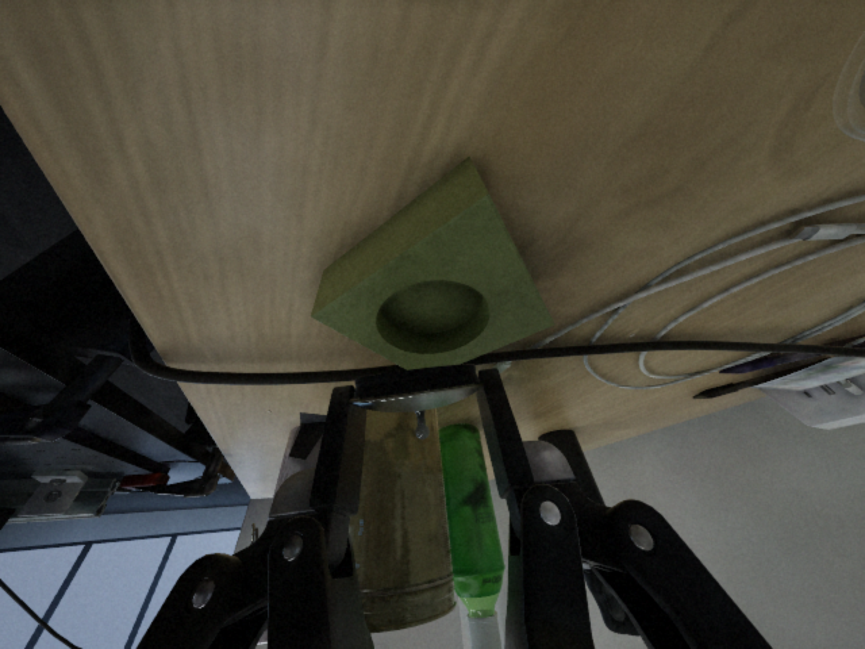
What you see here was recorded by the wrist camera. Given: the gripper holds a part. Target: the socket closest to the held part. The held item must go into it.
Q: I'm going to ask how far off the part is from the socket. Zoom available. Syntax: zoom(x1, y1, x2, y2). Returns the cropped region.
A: zoom(210, 200, 500, 490)
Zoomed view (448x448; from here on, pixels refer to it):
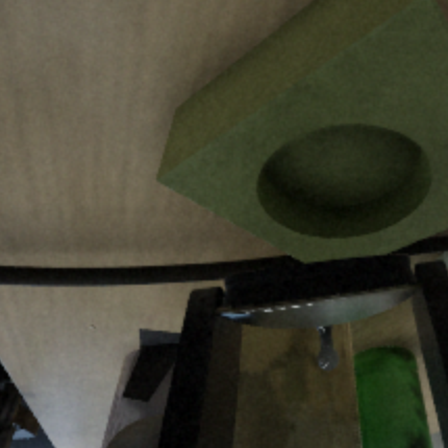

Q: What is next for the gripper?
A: Tilt the part's rear end 25.8 deg towards the camera, pivoting on its leading end. Shift the part 9 mm right and 7 mm away from the camera. Then slide it straight in.
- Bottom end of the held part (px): (318, 266)
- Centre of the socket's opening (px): (345, 191)
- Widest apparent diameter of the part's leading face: 187 px
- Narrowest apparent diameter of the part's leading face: 9 px
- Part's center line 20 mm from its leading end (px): (327, 350)
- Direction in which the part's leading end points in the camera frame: [-0.12, -0.97, 0.22]
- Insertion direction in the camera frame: [-0.09, -0.78, 0.63]
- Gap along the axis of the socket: 29 mm
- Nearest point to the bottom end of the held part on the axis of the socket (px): (355, 275)
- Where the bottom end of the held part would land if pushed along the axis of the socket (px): (313, 178)
